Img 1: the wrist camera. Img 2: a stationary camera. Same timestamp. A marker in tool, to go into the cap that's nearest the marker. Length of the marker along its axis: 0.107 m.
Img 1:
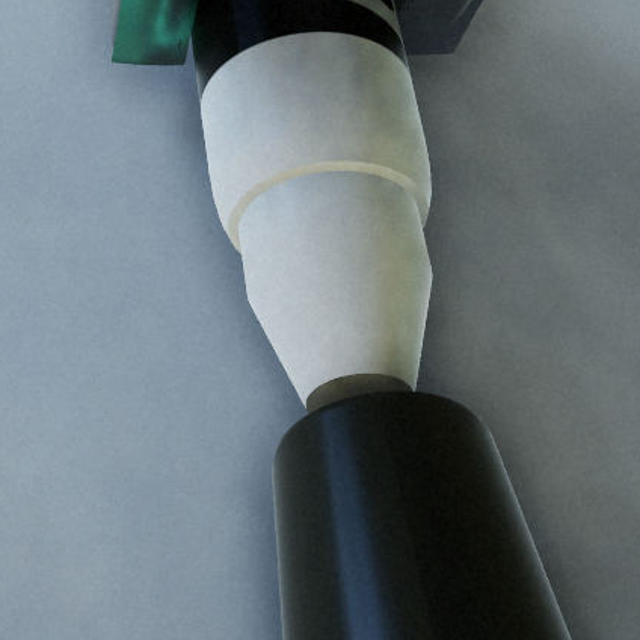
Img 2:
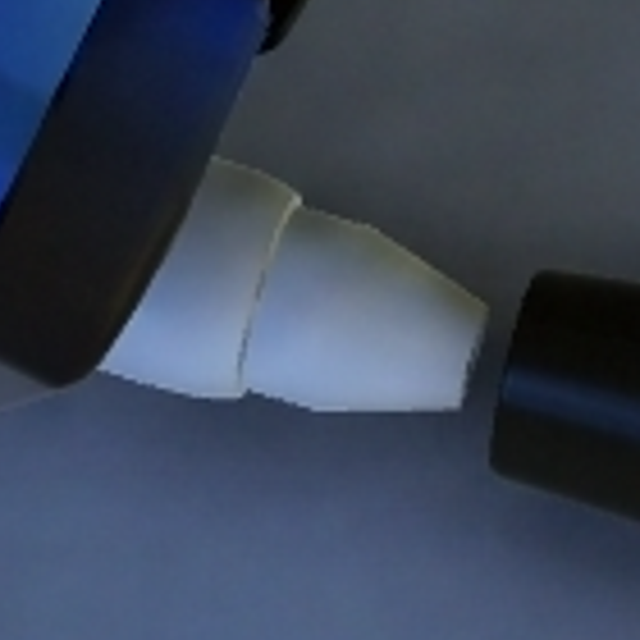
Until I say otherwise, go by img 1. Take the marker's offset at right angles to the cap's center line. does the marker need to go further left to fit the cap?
no
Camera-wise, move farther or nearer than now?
Farther
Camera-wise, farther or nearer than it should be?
Nearer
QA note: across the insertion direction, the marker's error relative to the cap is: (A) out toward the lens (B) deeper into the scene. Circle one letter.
A
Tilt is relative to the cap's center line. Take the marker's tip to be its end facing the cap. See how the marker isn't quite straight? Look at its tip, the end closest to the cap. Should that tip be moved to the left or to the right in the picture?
Right
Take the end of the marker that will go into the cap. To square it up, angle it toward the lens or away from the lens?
Toward the lens
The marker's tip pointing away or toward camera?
away
